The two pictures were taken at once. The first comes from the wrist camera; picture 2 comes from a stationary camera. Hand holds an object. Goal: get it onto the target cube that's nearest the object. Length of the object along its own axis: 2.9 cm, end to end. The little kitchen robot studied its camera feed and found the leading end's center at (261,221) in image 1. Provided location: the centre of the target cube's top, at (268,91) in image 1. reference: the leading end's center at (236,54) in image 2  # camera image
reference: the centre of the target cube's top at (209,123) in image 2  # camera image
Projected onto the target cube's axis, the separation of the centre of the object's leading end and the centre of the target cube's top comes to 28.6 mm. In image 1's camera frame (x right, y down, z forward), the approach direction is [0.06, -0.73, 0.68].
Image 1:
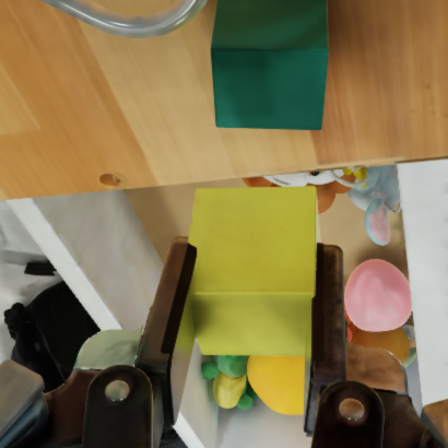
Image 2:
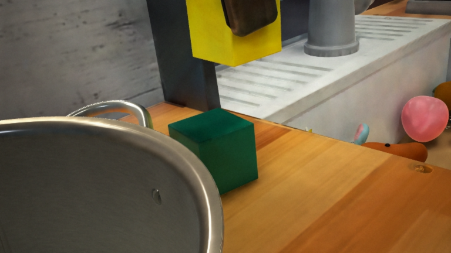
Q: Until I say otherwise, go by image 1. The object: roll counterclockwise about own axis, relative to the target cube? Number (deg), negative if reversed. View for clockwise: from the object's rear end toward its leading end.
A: 6
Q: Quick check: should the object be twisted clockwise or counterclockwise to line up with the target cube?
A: clockwise
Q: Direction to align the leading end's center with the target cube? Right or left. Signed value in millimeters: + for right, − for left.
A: 0.2
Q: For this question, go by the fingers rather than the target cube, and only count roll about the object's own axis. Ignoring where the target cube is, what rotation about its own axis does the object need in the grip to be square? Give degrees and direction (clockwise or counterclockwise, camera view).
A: 7° clockwise
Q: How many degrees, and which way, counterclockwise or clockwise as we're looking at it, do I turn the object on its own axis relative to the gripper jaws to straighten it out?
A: 7 degrees clockwise
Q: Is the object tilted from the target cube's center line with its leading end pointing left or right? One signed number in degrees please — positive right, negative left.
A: 1
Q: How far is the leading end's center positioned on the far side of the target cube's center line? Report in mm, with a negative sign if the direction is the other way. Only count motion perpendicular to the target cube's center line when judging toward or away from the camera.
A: 17.9
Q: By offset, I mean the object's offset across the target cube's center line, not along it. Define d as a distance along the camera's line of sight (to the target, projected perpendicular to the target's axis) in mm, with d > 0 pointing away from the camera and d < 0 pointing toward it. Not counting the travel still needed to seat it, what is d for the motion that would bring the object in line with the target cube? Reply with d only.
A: -17.9
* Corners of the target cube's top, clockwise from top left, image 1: (209,47), (329,49), (322,132), (214,128)
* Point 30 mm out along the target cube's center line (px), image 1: (264,181)
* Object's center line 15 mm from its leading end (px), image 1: (257,272)
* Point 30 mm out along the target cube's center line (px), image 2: (201,60)
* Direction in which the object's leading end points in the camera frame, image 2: [0.09, 0.91, 0.41]
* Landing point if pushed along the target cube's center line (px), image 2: (242,112)
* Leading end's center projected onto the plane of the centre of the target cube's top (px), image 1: (265,138)
